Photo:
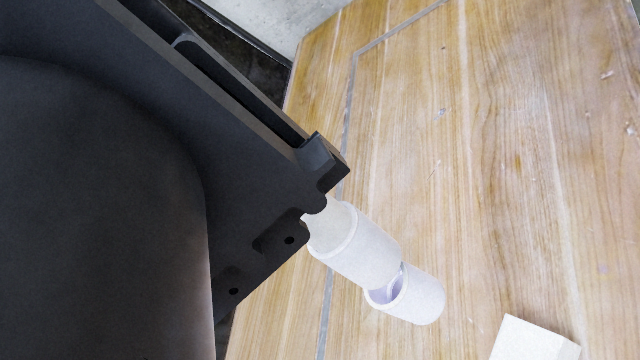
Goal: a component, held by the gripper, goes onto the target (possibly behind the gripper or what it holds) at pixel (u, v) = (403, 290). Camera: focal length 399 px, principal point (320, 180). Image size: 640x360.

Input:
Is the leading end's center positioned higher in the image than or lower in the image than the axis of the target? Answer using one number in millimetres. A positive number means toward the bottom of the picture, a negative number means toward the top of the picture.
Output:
-8.6

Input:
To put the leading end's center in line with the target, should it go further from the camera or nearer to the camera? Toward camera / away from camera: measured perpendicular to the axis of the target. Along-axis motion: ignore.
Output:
further

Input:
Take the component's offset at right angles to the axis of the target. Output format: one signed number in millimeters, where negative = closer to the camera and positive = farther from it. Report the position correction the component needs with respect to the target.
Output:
4.4

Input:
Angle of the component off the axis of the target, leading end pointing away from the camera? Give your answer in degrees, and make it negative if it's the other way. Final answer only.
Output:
1

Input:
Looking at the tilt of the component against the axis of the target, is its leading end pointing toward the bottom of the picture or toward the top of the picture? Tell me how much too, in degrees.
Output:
down, 7°

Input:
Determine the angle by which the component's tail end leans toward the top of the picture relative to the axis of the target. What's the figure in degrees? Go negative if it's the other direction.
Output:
7

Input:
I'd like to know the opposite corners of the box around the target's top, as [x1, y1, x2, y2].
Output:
[386, 270, 422, 312]

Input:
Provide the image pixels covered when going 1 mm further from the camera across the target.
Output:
1.3

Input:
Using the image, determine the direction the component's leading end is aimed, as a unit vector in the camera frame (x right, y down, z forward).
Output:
[0.64, 0.52, 0.57]

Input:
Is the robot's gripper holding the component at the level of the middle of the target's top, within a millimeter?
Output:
no

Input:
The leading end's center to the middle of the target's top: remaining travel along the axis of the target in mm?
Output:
37.8 mm

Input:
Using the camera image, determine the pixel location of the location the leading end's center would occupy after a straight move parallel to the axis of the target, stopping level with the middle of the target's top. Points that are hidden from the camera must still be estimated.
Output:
(414, 280)

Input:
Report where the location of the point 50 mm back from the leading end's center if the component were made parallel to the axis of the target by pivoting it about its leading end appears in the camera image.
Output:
(315, 232)

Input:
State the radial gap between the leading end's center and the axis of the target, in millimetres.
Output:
9.7 mm
